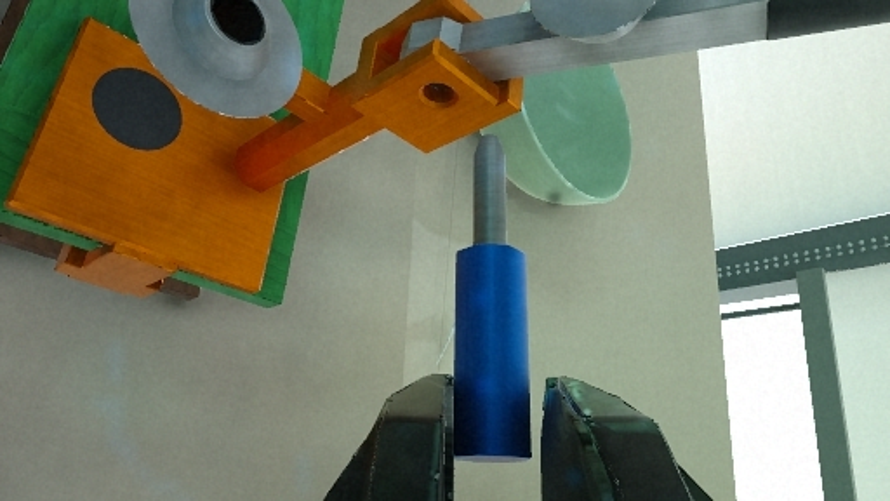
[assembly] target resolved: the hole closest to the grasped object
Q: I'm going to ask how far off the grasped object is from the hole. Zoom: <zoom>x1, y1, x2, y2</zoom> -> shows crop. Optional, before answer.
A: <zoom>340, 40, 590, 290</zoom>
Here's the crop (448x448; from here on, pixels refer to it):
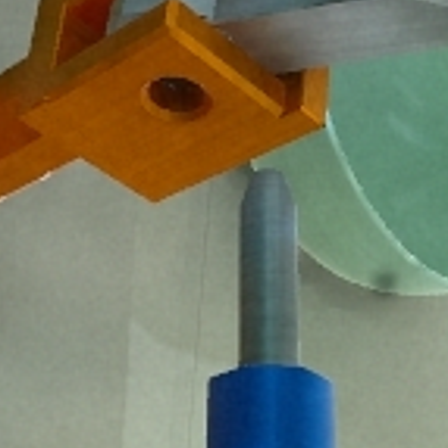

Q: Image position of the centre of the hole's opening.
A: (176, 99)

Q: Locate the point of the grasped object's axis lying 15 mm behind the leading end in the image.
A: (268, 302)

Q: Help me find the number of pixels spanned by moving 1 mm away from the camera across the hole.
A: 5.4

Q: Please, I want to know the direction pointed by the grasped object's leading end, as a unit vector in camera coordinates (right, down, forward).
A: [0.02, -0.92, 0.39]

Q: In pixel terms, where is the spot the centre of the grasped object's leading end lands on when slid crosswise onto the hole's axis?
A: (165, 179)

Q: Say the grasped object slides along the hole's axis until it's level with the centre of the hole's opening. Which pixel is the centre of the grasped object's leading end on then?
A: (275, 94)

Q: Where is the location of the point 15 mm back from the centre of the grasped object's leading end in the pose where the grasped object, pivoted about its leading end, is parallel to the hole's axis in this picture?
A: (255, 301)

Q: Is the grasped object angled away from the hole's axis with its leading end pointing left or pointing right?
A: Left

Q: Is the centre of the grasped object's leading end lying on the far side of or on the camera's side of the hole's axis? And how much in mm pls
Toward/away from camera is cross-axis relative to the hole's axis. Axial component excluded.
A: 3 mm to the camera's side

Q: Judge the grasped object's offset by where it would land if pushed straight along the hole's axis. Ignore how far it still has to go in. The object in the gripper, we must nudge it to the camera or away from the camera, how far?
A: Away from the camera, 3 mm.

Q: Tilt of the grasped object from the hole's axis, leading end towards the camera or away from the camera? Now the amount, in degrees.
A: 0 degrees
